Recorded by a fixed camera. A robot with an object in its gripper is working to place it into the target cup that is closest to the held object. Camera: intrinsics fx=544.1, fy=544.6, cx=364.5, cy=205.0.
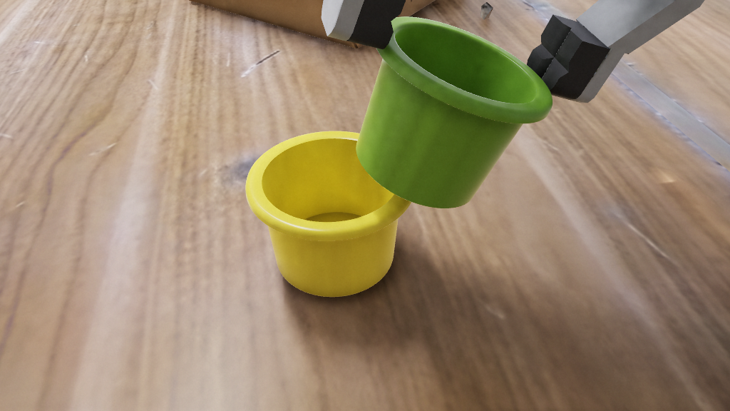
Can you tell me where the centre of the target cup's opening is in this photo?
(330, 175)
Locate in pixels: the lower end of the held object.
(416, 166)
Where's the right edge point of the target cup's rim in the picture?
(399, 175)
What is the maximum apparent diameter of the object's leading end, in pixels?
129 px
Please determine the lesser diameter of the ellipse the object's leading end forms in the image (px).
65 px
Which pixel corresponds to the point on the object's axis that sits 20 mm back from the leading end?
(442, 111)
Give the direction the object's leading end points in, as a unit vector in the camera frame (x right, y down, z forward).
[-0.32, 0.74, 0.59]
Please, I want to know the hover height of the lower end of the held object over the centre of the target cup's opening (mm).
7.5 mm
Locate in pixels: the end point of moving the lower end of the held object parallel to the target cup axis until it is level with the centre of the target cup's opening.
(414, 185)
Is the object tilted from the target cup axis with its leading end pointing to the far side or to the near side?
near side
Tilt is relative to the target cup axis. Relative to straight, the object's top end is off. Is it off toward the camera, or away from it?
away
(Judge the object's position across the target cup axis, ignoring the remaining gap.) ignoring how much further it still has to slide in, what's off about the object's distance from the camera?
it's too close
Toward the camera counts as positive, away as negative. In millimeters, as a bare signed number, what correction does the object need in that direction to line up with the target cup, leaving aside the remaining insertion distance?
-5.4
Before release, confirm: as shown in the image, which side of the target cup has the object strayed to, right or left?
Right
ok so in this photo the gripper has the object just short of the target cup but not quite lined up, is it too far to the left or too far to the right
too far to the right
